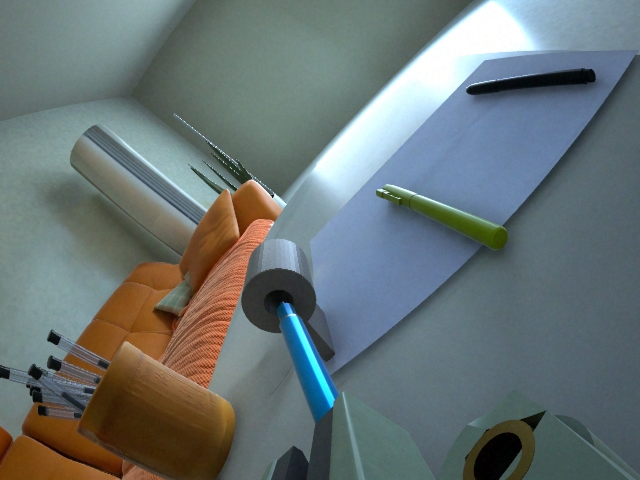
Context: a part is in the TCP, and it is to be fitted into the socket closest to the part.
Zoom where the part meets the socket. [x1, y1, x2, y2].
[230, 270, 330, 370]
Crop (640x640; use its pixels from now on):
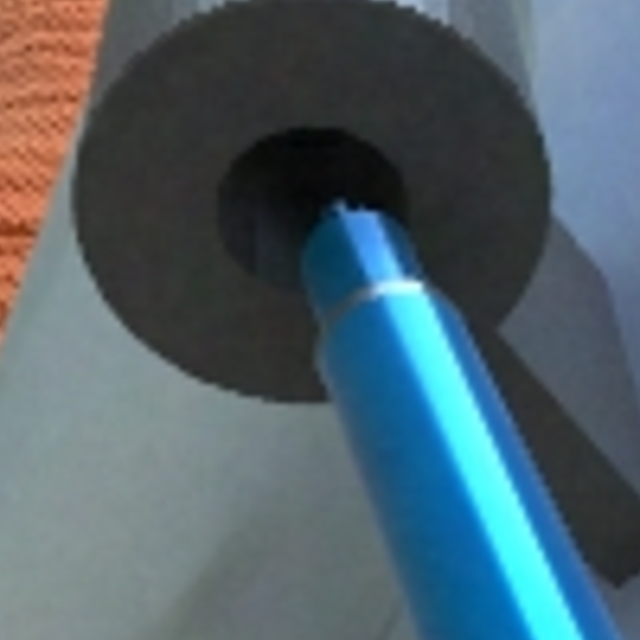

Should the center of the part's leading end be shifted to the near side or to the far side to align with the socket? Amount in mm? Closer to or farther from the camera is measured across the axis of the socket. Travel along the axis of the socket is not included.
Far side, 0.7 mm

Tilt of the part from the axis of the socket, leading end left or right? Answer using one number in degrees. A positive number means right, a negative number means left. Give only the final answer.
-9

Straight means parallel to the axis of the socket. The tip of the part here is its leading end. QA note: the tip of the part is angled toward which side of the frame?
Left

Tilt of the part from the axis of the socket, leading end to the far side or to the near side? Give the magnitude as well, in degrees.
Far side, 4°

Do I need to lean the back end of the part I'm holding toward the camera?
No.

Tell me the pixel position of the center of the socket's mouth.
[312, 213]

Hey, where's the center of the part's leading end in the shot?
[335, 209]

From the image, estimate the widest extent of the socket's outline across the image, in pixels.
197 px

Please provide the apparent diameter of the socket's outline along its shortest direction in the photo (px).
167 px

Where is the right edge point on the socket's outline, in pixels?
[411, 210]

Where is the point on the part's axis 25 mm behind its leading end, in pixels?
[396, 358]

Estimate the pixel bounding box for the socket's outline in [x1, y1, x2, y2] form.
[215, 127, 410, 295]

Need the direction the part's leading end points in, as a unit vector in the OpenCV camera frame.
[-0.28, -0.26, 0.92]

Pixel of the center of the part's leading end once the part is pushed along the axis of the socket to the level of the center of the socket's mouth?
[335, 205]

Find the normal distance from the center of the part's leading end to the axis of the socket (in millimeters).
2.1 mm
